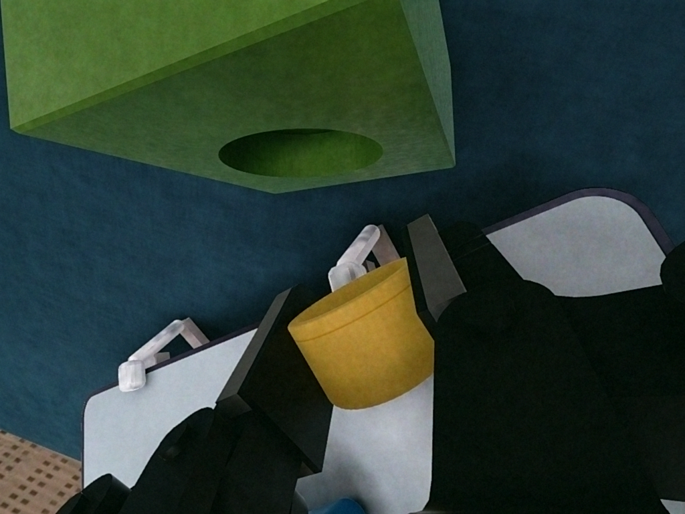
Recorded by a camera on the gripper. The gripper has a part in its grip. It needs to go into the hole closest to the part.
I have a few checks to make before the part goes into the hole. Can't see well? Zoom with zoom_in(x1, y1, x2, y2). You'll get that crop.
zoom_in(90, 50, 500, 460)
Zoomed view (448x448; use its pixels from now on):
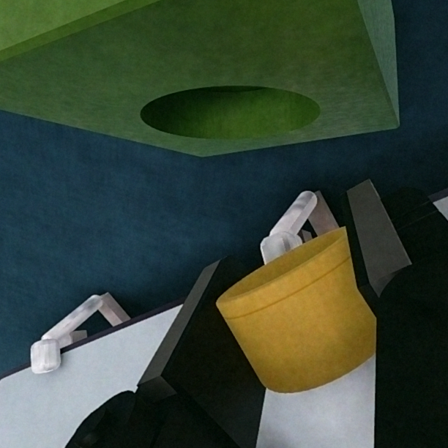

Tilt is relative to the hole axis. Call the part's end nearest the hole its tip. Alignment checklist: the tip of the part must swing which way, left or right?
right

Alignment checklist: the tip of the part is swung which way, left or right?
left

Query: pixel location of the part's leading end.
(284, 261)

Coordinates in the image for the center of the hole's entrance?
(233, 119)

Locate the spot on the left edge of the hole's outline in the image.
(144, 123)

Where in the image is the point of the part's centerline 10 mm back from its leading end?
(309, 306)

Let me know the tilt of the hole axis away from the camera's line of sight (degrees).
74

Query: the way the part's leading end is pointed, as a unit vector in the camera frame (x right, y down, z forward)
[-0.48, -0.88, -0.02]

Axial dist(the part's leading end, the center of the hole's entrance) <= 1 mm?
No

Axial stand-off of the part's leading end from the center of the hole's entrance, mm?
28.3 mm

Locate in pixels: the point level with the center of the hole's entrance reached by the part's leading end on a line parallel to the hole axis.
(276, 117)

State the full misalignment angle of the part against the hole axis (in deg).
26
